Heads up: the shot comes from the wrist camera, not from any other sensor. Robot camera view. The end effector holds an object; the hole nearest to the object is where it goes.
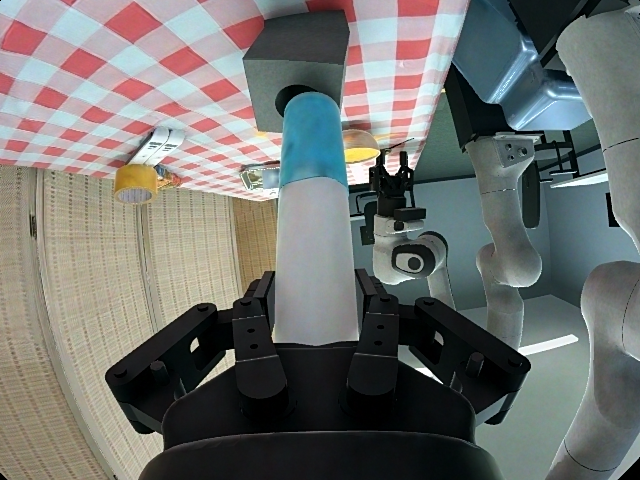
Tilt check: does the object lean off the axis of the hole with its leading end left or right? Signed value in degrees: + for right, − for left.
-9
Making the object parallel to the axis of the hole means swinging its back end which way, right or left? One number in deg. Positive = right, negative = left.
-9
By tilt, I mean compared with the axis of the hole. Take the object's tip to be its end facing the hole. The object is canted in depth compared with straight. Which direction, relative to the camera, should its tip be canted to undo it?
Toward the camera
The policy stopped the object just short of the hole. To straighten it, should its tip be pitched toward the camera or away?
Its tip should be pitched toward the camera.
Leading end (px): (311, 111)
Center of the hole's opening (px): (301, 106)
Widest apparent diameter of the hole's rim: 54 px
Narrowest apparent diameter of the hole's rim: 39 px
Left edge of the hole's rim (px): (274, 99)
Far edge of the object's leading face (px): (306, 129)
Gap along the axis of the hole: 6.1 mm
